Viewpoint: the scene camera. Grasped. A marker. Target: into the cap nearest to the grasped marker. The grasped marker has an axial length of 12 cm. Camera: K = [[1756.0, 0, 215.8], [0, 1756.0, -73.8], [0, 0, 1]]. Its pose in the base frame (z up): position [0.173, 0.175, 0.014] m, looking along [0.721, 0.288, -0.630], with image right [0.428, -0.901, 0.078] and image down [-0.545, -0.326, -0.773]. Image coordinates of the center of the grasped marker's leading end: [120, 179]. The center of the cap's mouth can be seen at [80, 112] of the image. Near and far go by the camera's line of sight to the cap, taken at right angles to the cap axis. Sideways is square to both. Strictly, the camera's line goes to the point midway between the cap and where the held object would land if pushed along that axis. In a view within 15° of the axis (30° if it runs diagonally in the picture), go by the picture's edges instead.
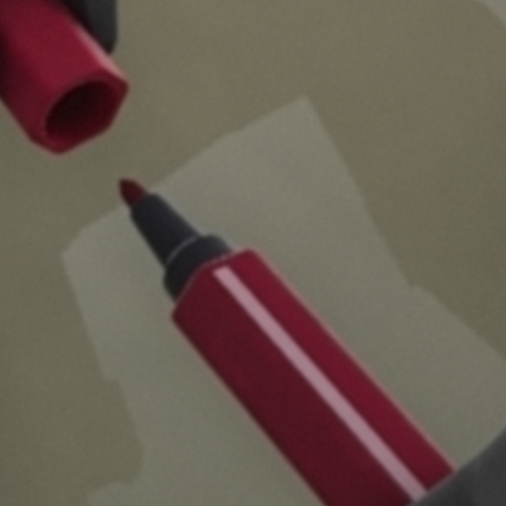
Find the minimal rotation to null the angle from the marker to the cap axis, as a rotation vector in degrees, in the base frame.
[6, -3, 0]
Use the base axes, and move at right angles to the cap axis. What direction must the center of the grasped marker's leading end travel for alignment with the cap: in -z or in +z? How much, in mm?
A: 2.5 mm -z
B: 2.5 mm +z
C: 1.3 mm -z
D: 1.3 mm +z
B
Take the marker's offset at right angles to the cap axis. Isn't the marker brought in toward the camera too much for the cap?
No
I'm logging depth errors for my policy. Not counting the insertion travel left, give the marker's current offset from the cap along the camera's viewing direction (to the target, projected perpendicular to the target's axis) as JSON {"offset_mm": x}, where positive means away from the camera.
{"offset_mm": 2.3}
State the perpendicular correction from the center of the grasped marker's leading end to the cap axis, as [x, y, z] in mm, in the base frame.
[-0.2, 0.1, 2.5]
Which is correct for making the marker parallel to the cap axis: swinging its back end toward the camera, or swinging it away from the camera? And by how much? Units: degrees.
Away, 6°
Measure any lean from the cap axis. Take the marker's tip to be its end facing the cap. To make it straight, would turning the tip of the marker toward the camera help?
Yes
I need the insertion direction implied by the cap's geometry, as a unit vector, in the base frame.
[0.52, 0.86, 0.03]
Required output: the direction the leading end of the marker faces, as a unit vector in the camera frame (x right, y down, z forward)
[-0.55, -0.49, 0.67]
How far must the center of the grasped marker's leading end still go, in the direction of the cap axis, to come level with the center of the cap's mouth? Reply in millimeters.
7.6 mm
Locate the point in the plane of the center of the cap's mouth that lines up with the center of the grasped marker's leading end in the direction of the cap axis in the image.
[81, 129]
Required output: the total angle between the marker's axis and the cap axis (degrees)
6°
